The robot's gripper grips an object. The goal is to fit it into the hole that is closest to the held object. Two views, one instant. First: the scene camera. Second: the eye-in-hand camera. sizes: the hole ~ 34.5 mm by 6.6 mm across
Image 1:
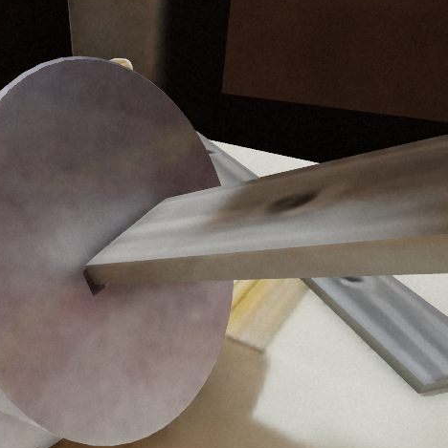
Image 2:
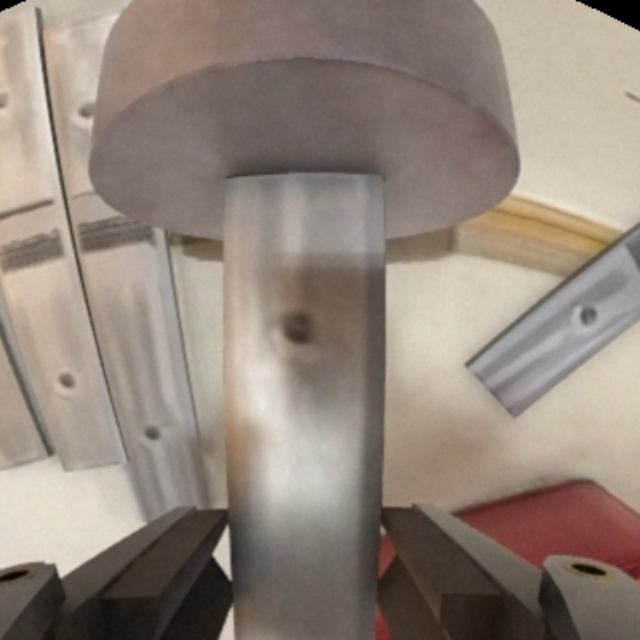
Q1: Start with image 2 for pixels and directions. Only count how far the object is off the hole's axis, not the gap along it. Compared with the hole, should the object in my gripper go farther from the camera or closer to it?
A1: It should go farther from the camera.

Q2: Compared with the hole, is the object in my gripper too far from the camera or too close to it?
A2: It's too close to the camera.

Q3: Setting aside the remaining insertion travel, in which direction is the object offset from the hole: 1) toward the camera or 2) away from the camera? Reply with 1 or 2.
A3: 1

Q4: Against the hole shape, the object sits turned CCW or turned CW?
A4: CCW

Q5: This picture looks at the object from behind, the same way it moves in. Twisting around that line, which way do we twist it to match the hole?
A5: Clockwise.
